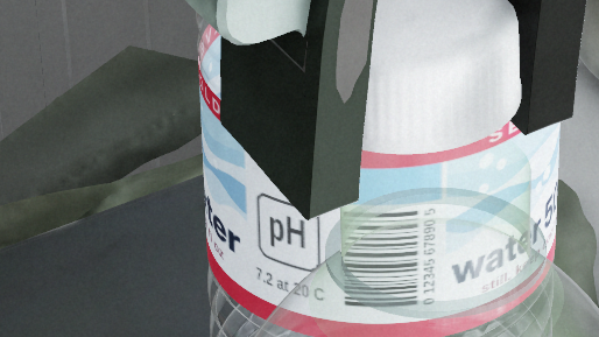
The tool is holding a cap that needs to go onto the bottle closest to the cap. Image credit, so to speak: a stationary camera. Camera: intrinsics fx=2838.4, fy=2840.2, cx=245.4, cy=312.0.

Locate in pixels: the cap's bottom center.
(410, 96)
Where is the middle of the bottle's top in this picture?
(435, 245)
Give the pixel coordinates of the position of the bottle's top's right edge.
(547, 244)
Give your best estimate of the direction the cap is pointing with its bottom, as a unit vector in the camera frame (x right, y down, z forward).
[0.06, 0.82, 0.56]
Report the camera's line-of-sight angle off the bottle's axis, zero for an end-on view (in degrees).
55°
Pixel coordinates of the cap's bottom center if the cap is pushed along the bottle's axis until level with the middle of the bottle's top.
(412, 234)
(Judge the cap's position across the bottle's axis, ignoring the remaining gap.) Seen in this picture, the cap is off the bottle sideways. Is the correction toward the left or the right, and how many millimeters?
Toward the right, 3 mm
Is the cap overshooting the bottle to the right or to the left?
left
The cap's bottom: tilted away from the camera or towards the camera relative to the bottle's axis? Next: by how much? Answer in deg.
Towards, 1°
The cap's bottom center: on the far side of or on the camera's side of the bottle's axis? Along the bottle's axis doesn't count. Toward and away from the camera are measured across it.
Far side
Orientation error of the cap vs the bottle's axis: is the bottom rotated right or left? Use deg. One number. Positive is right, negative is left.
1
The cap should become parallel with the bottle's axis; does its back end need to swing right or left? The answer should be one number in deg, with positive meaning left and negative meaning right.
-1
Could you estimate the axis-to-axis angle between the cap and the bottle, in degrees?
2°
